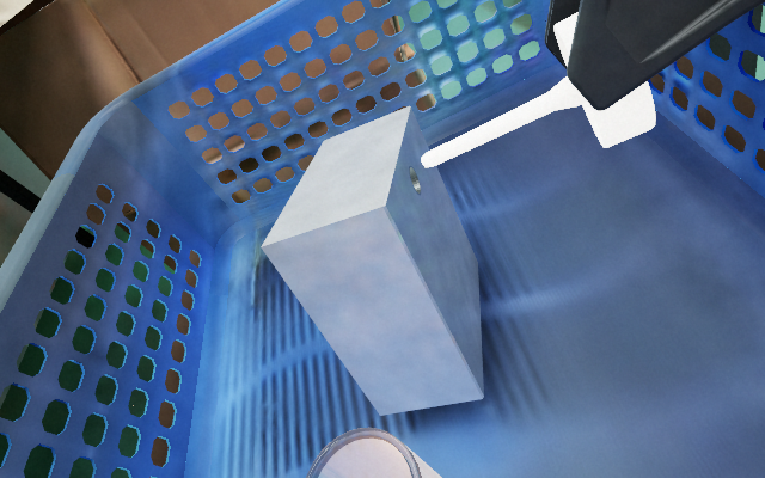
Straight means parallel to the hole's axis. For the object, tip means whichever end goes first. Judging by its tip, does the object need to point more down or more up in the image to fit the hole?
up
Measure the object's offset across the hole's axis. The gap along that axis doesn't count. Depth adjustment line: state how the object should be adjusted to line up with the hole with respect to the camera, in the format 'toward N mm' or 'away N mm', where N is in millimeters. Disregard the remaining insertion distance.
away 4 mm
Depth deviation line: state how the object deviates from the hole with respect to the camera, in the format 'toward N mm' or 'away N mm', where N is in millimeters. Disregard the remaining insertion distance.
toward 4 mm
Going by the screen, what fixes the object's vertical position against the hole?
Bring it lower
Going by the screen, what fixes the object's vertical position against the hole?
Bring it lower
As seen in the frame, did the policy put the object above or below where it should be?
Above
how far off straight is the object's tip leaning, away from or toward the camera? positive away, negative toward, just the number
+3°
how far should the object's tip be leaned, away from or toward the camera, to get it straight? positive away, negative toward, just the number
-3°
